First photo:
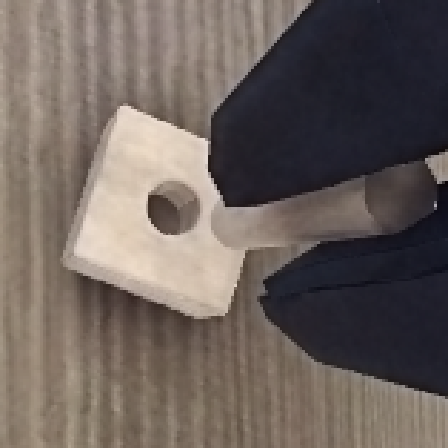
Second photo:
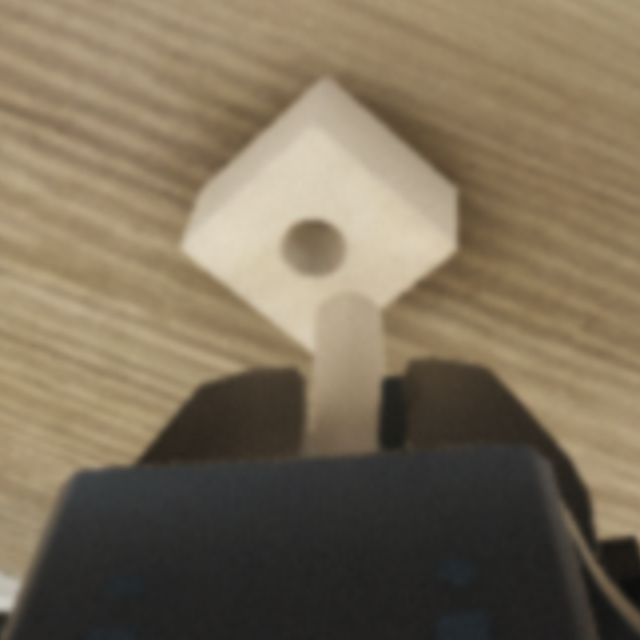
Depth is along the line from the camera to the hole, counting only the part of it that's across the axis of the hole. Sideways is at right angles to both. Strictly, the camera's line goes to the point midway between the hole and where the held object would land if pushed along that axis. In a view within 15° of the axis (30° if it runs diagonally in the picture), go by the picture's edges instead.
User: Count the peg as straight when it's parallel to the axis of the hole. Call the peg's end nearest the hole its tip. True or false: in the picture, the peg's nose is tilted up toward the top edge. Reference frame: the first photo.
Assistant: True

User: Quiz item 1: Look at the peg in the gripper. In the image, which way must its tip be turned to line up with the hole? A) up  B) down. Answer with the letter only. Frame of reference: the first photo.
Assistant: B

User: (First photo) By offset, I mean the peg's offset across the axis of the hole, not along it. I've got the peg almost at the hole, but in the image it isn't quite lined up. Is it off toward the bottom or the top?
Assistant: bottom

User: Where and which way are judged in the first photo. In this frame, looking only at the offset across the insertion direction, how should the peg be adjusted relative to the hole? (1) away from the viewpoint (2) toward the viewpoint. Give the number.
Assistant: 2
